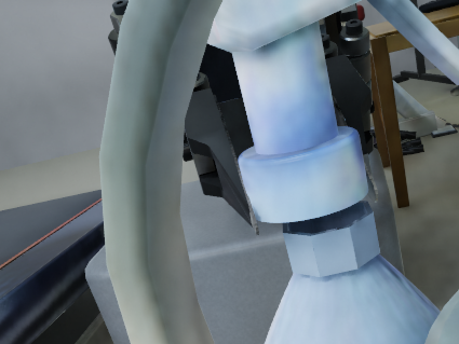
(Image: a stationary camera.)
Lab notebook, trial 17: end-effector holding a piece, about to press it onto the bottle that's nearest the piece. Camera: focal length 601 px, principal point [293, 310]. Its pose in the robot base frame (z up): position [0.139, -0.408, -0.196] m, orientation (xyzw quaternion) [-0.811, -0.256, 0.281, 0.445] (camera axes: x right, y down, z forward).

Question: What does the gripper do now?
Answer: Shift the piece 3.5 mm right and 2.7 mm farther from the camera. Then slide it straight on.
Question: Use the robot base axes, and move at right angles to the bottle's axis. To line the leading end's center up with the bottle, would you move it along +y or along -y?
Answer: +y
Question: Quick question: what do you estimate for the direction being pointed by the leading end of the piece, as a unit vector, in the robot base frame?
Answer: [0.00, -0.02, -1.00]
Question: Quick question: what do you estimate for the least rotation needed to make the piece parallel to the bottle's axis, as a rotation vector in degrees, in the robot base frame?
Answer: [1, 0, 0]
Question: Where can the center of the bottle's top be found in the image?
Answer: [326, 216]
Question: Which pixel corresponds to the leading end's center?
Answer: [309, 200]
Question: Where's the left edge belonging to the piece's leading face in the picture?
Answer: [251, 213]
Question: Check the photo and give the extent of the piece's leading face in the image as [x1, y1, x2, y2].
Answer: [252, 181, 368, 222]
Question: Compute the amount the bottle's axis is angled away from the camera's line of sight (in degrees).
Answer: 71.5
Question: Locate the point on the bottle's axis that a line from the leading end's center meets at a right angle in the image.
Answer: [321, 194]
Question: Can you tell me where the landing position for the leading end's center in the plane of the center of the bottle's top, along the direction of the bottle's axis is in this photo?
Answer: [314, 222]
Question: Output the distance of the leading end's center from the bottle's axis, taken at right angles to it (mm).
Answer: 4.5
